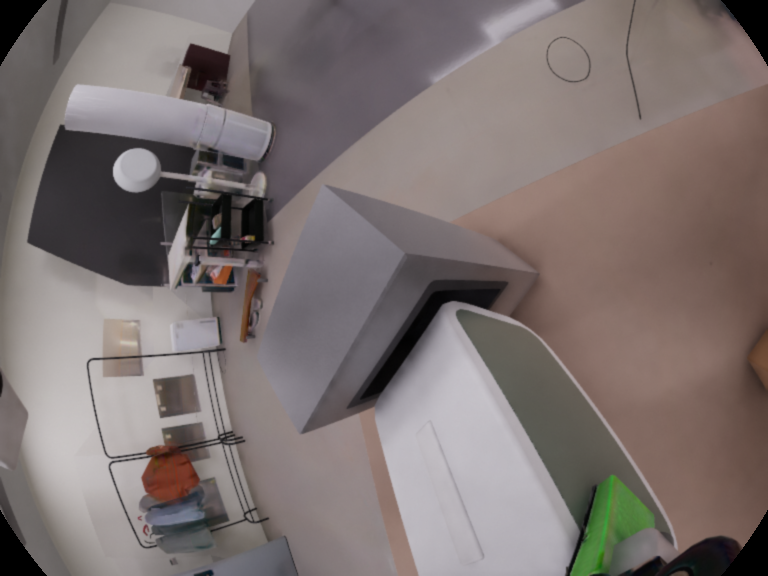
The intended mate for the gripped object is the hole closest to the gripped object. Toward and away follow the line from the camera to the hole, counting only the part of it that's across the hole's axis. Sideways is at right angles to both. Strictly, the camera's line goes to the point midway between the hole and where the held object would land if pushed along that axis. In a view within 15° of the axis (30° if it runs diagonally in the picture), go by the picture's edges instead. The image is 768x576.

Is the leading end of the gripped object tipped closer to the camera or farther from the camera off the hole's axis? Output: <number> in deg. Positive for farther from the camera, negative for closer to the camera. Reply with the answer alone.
+25
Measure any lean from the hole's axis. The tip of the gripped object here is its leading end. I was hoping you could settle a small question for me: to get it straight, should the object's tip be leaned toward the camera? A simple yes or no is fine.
Yes
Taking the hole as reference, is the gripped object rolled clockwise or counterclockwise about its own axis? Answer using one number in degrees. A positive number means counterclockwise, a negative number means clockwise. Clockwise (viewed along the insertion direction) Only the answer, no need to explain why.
+1
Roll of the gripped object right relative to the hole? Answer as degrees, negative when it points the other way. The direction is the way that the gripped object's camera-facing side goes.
-1
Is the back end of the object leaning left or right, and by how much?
Left, 13°
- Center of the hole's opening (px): (438, 340)
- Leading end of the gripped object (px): (452, 354)
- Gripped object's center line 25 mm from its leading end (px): (473, 393)
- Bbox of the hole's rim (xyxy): [358, 288, 501, 400]
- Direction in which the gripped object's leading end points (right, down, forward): [-0.22, -0.55, 0.81]
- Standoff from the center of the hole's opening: 10 mm
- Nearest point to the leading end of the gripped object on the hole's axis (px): (451, 354)
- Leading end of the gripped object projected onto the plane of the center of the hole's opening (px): (439, 341)
